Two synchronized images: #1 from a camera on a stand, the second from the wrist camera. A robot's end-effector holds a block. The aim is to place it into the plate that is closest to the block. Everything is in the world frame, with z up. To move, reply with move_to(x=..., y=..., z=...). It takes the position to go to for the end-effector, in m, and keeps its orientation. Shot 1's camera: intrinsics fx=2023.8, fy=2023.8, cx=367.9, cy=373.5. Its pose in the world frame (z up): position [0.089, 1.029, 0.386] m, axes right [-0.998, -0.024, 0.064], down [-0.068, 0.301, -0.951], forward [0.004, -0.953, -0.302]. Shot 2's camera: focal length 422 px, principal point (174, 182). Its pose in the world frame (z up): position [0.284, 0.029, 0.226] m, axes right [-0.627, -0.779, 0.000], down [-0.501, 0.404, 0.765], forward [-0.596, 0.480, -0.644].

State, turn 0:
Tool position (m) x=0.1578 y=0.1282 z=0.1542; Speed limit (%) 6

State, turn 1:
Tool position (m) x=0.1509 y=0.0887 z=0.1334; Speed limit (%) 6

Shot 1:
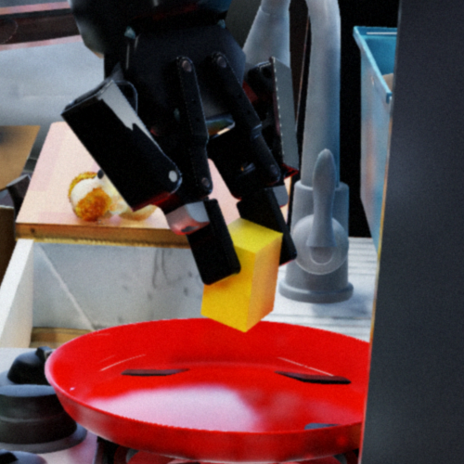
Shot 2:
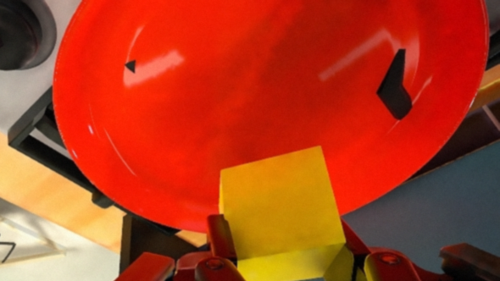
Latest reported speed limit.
6%
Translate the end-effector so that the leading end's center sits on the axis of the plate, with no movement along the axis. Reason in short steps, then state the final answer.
Now at x=0.1509 y=0.0887 z=0.1334
Move by x=0.0008 y=-0.0019 z=0.0000
x: 0.1509 + 0.0008 = 0.1517
y: 0.0887 - 0.0019 = 0.0868
z: 0.1334 + 0.0000 = 0.1334
Final answer: move_to(x=0.1517, y=0.0868, z=0.1334)
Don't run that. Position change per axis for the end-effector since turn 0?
x=-0.0069 y=-0.0395 z=-0.0208
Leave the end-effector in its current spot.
move_to(x=0.1509, y=0.0887, z=0.1334)
